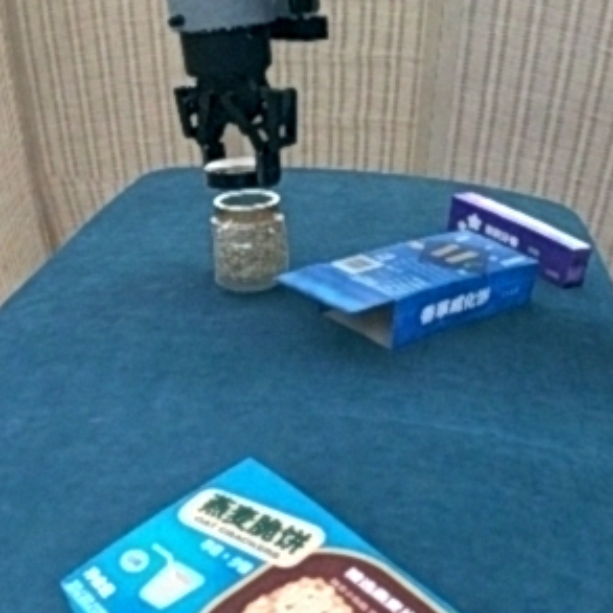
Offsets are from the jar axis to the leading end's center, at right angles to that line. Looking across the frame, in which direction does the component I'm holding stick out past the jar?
To the left.
